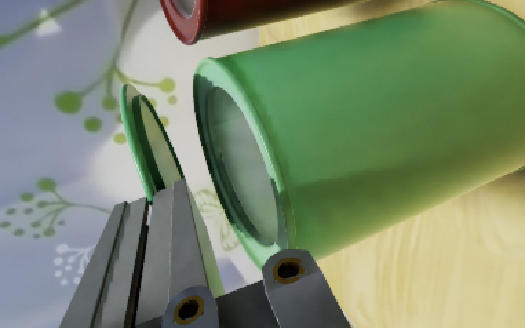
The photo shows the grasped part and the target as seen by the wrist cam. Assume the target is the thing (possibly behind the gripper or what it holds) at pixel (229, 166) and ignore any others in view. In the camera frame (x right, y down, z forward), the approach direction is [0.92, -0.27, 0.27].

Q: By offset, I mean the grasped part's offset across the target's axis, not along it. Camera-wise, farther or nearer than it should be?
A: Farther

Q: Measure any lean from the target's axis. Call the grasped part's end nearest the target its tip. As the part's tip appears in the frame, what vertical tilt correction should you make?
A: Tip tilted down

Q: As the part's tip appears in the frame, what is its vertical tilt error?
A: Tip tilted up

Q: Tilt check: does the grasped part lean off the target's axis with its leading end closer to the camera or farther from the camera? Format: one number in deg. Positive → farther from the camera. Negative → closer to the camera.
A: -13.3

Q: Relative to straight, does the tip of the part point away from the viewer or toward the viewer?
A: toward

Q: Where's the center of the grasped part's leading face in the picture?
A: x=171, y=166

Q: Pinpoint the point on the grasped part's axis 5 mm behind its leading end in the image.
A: x=161, y=170

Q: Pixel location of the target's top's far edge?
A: x=208, y=171

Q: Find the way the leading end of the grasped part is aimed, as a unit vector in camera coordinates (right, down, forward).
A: [0.92, -0.38, 0.06]

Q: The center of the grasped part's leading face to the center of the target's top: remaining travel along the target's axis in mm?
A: 24.4 mm

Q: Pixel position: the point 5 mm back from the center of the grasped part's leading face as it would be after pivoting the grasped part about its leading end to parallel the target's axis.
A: x=161, y=169

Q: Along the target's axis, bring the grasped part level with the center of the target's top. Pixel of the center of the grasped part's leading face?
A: x=218, y=150
